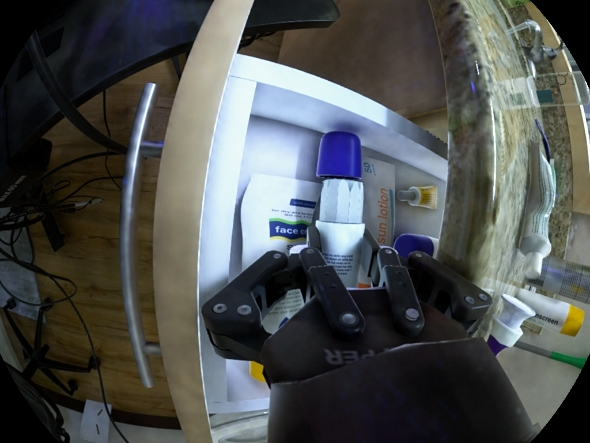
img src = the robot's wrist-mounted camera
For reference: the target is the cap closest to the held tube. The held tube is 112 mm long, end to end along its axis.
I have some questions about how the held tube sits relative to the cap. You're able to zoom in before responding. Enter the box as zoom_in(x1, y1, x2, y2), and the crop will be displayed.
zoom_in(240, 140, 390, 290)
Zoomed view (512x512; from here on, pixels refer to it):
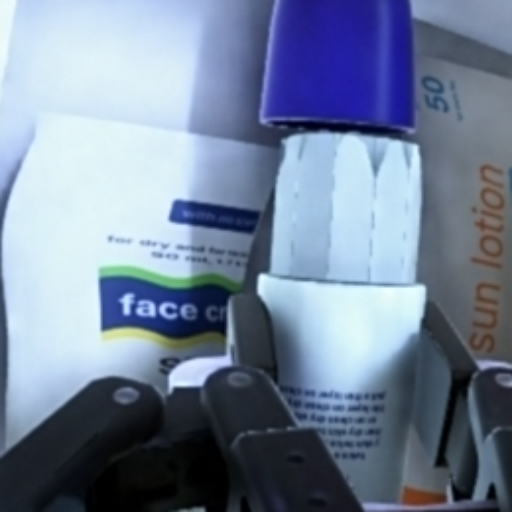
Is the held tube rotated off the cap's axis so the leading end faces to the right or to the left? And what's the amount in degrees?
1° left
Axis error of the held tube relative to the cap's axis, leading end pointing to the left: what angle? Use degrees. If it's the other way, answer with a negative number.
1
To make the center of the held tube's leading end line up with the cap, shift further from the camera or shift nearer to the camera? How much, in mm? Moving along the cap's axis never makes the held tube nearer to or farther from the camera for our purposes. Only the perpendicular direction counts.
Hard to tell from this view: probably between 4.0 mm nearer and 24.0 mm further. A closer look or another angle would help.
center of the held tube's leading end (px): [349, 143]
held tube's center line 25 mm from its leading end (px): [342, 257]
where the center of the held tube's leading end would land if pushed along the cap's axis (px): [350, 125]
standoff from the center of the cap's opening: 4.2 mm
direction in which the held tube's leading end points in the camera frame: [0.06, -1.00, -0.06]
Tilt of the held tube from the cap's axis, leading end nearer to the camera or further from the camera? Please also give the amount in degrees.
5° further
